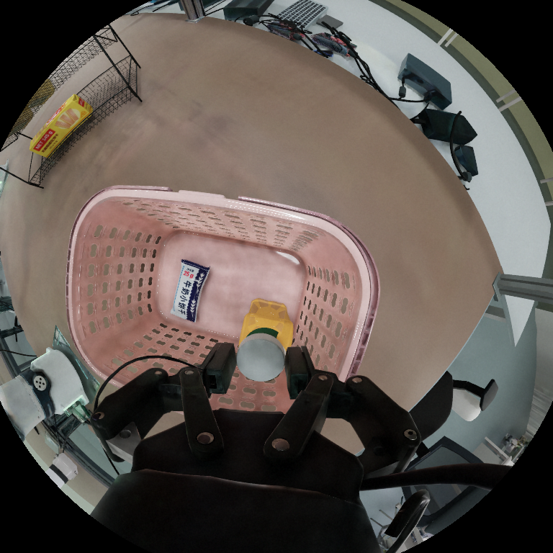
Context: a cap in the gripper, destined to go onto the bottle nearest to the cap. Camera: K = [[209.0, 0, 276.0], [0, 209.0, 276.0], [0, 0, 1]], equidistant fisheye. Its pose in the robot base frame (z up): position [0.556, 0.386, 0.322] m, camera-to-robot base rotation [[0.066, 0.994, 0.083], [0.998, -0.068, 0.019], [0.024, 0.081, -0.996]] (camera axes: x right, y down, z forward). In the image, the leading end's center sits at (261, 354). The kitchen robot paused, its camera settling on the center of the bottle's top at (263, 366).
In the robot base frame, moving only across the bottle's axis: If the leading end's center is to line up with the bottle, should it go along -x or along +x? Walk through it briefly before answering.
Move right ≈ 3.0 mm, along [0.16, 0.99, 0.00]
Move to the far side ≈ 12.2 mm, along [0.99, -0.16, 0.00]
x: 3.0 × 0.16 + 12.2 × 0.99 = 12.6 mm
Final answer: +x
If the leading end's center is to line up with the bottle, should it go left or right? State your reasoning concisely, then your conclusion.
Leading end at (261, 354), bottle at (263, 366)
Gap along the axis ≈ 3.2 mm
Pushed straight on, it lands at (261, 353)
Its miss has a component of 3.5 px left
Scale that way ≈ 1.18 px/mm
Offset = 3.5 / 1.18 = 3.0 mm
Final answer: Right
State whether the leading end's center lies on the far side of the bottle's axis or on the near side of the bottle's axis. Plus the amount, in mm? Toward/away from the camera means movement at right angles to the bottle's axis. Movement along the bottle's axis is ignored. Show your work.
Leading end at (261, 354), bottle at (263, 366)
Gap along the axis ≈ 3.2 mm
Pushed straight on, it lands at (261, 353)
Its miss has a component of 12.4 px to the near side
Scale that way ≈ 1.02 px/mm
Offset = 12.4 / 1.02 = 12.2 mm
Final answer: Near side, 12.2 mm
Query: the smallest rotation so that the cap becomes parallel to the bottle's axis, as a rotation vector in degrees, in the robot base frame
[0, 2, 0]
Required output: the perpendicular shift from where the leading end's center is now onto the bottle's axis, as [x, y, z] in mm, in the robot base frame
[12.5, 1.0, 0.0]
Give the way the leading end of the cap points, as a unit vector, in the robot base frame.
[0.03, 0.00, -1.00]
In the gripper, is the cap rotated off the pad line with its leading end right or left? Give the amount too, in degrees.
0°
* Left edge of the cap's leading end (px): (237, 352)
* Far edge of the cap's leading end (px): (259, 374)
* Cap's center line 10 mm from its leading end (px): (260, 360)
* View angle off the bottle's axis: 29°
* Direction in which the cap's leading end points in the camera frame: [-0.02, -0.05, 1.00]
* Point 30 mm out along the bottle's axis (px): (262, 385)
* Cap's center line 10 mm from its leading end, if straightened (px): (260, 360)
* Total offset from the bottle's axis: 12.5 mm
